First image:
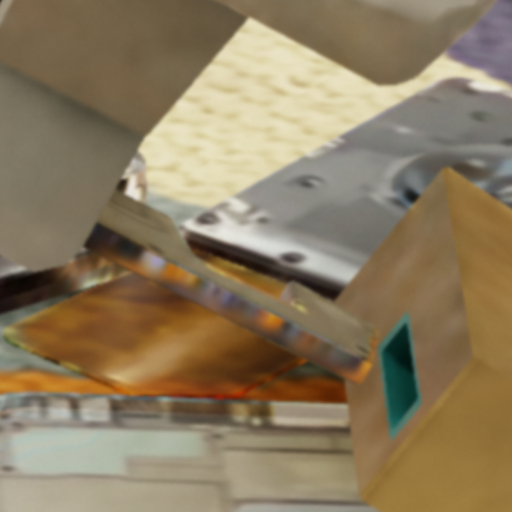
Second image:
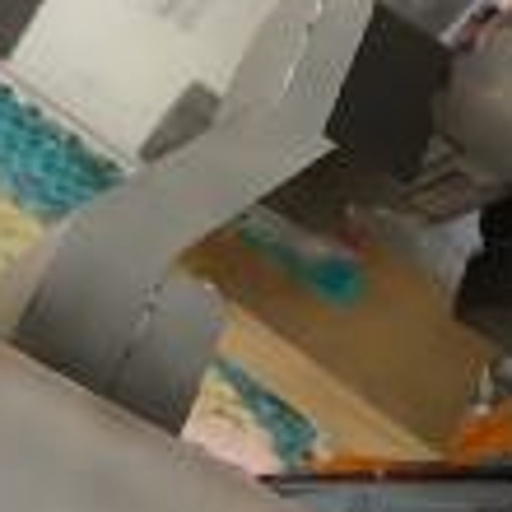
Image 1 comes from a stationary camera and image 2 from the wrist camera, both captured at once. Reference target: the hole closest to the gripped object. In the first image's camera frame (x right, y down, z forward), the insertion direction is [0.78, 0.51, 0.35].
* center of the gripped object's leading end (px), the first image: [376, 359]
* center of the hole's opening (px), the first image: [399, 375]
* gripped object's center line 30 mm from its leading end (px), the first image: [118, 227]
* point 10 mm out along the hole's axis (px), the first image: [322, 324]
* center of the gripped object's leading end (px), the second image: [270, 230]
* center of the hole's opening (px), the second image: [291, 245]
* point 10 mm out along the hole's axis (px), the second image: [317, 233]
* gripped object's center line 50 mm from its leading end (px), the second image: [509, 115]
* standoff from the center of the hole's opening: 0.0045 m
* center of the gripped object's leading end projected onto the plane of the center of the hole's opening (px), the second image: [259, 235]
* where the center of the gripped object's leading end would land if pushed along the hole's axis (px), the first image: [411, 382]
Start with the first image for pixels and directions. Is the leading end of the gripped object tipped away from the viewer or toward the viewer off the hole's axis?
toward
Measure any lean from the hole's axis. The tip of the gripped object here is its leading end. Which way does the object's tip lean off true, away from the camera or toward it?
Toward
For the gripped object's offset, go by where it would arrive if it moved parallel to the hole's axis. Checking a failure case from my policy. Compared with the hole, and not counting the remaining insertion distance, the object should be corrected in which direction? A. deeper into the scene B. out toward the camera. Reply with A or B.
A
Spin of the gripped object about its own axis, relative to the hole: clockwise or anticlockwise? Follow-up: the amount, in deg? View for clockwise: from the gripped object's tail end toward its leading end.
anticlockwise, 7.2 degrees
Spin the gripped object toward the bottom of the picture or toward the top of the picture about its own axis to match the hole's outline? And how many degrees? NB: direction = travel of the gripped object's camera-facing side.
down, 7.2 degrees
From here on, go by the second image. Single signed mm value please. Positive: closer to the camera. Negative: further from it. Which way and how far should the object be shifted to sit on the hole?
-3.6
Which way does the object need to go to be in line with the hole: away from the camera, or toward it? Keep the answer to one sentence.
It needs to go away from the camera.
